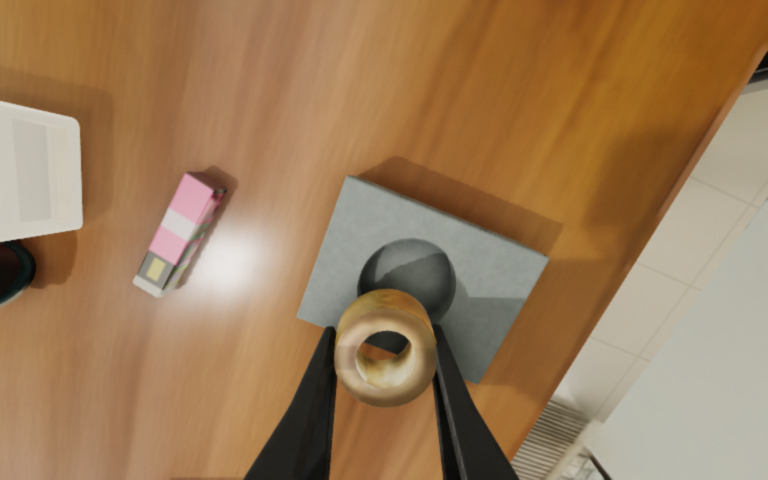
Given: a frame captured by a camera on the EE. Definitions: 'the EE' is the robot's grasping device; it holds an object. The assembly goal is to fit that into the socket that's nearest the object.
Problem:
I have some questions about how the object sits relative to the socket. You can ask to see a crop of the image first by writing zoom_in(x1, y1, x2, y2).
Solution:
zoom_in(220, 180, 500, 460)
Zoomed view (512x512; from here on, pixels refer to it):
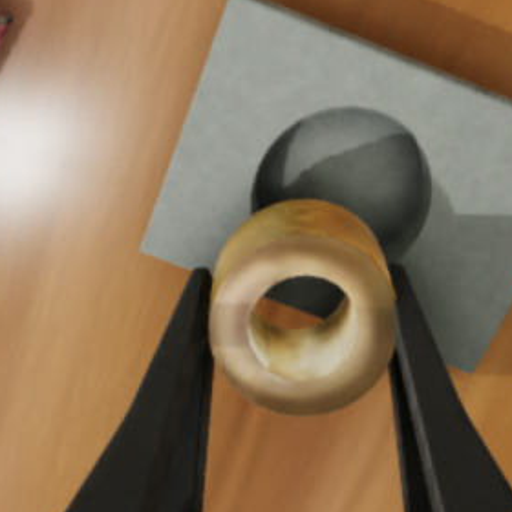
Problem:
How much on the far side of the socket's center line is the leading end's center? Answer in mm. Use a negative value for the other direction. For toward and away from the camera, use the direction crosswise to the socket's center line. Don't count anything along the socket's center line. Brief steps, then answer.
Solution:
Leading end at (297, 283), socket at (339, 198)
Gap along the axis ≈ 7.4 mm
Pushed straight in, it lands at (298, 268)
Its miss has a component of 69.3 px further from the camera
Scale that way ≈ 3.53 px/mm
Offset = 69.3 / 3.53 = 19.6 mm
=> 19.6
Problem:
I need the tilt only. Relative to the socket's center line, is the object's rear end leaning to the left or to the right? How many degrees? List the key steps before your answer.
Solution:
Leading end at (297, 283)
10 mm back along its center line: (296, 308)
If it were straight, that would be at (295, 308)
The difference has a component of 0.6 px to the right
At about 4.32 px/mm, that's 0.6 / 4.32 = 0.1 mm
Its rear end leans asin(0.1 / 10) = 1° that way, so its leading end points to the left
=> Right, 1°
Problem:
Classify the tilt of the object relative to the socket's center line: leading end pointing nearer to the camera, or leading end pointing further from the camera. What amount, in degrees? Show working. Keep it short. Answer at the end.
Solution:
Leading end at (297, 283)
10 mm back along its center line: (296, 308)
If it were straight, that would be at (295, 308)
The difference has a component of 0.3 px further from the camera
At about 3.83 px/mm, that's 0.3 / 3.83 = 0.1 mm
Its rear end leans asin(0.1 / 10) = 1° that way, so its leading end points nearer to the camera
=> Nearer, 1°
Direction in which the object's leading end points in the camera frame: [0.02, -0.23, 0.97]
